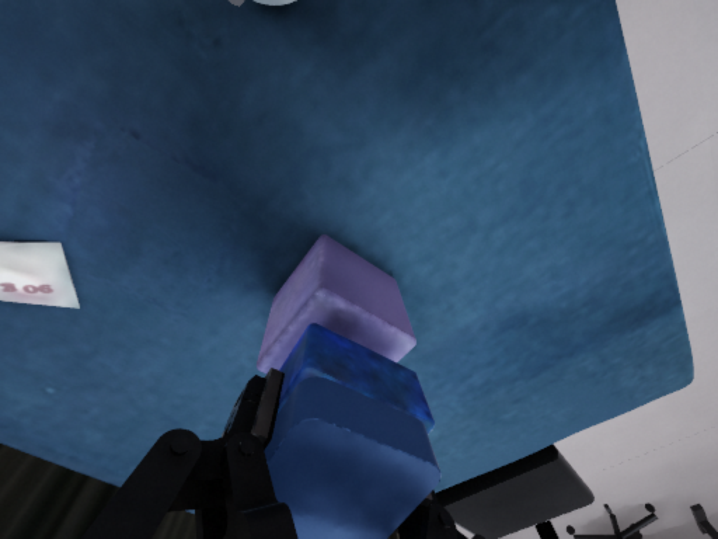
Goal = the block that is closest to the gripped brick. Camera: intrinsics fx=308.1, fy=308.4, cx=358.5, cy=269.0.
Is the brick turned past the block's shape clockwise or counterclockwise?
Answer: counterclockwise

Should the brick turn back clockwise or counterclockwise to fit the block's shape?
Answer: clockwise

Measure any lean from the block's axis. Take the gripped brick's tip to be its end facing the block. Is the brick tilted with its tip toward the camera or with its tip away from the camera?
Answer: It's tilted 10° with its tip away from the camera.

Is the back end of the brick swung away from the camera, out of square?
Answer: No

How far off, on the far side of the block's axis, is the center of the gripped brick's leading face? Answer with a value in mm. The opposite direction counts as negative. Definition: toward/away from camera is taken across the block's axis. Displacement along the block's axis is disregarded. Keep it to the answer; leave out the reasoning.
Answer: 0.2

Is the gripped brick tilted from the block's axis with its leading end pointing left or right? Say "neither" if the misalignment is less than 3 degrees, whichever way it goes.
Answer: neither

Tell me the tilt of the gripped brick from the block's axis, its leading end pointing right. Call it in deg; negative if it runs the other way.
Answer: 0
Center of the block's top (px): [336, 358]
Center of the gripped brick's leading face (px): [335, 393]
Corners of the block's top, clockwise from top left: [320, 291], [418, 345], [348, 408], [255, 371]
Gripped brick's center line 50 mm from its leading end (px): [336, 492]
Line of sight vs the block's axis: 47 degrees
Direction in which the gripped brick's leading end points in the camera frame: [-0.08, -0.35, 0.94]
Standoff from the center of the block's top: 24.2 mm
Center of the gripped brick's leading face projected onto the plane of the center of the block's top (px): [334, 358]
